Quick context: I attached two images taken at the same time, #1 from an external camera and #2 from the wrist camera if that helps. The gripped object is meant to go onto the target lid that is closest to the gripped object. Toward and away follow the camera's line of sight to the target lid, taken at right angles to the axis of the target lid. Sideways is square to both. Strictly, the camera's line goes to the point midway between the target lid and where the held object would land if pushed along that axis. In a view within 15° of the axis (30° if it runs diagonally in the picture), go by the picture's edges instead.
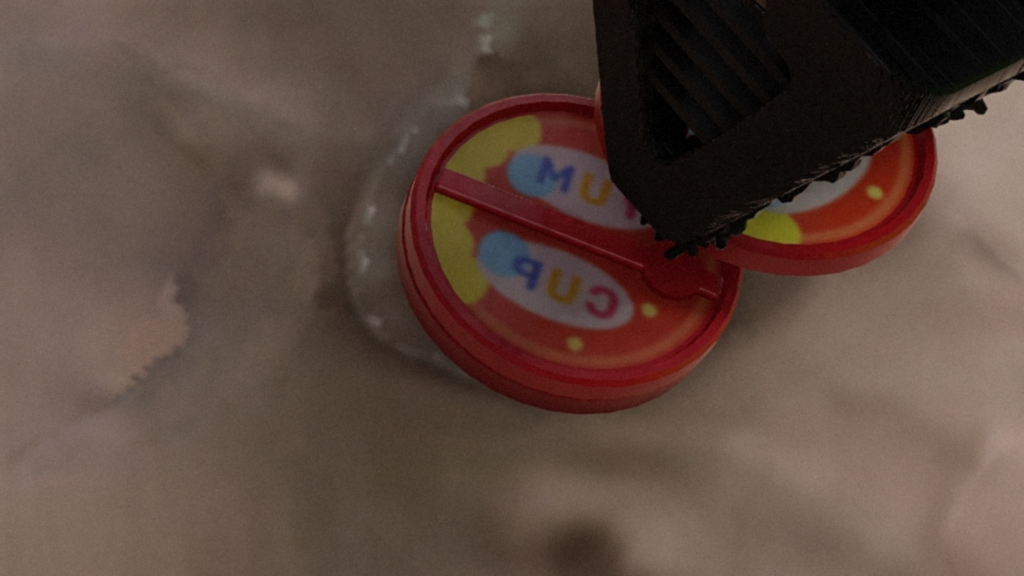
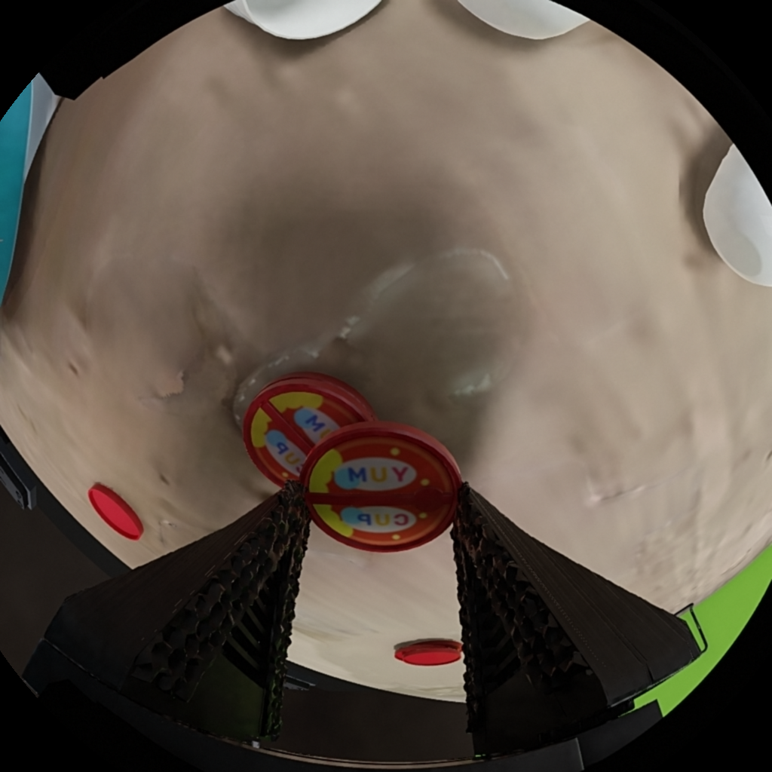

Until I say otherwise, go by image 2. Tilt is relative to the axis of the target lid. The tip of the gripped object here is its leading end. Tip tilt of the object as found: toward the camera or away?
As found, the tip is tilted 5° away from the camera.
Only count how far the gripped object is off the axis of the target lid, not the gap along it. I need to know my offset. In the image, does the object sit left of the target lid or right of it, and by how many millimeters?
Right of it, 26.3 mm
